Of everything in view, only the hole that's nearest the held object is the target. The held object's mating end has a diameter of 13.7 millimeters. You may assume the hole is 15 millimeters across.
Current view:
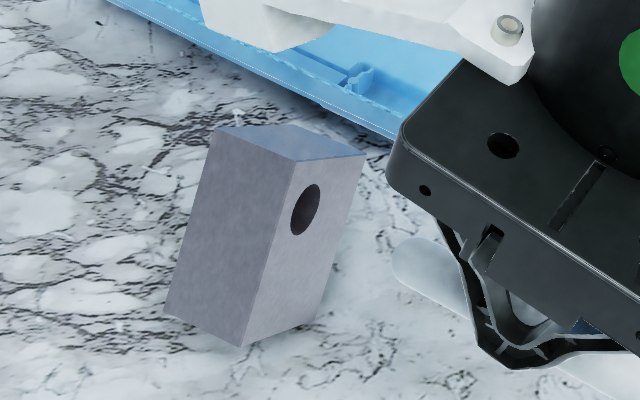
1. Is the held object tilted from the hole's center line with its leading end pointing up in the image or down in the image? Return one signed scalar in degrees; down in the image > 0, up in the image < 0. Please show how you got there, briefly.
Leading end at (395, 251)
50 mm back along its center line: (565, 338)
If it were straight, that would be at (570, 326)
The difference has a component of 12.9 px down in the image
At about 4.03 px/mm, that's 12.9 / 4.03 = 3.2 mm
Its tail end leans asin(3.2 / 50) = 4° that way, so its leading end points up in the image
Answer: -4

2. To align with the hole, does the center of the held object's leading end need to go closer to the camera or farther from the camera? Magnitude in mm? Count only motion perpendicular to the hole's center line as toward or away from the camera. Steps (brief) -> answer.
Leading end at (395, 251), hole at (305, 209)
Gap along the axis ≈ 26.7 mm
Pushed straight in, it lands at (310, 214)
Its miss has a component of 6.6 px farther from the camera
Scale that way ≈ 1.47 px/mm
Offset = 6.6 / 1.47 = 4.5 mm
Answer: Closer, 4.5 mm
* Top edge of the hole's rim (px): (316, 184)
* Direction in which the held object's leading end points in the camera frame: [-0.82, -0.42, 0.40]
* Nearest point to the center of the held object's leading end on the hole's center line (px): (391, 246)
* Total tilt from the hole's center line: 4°
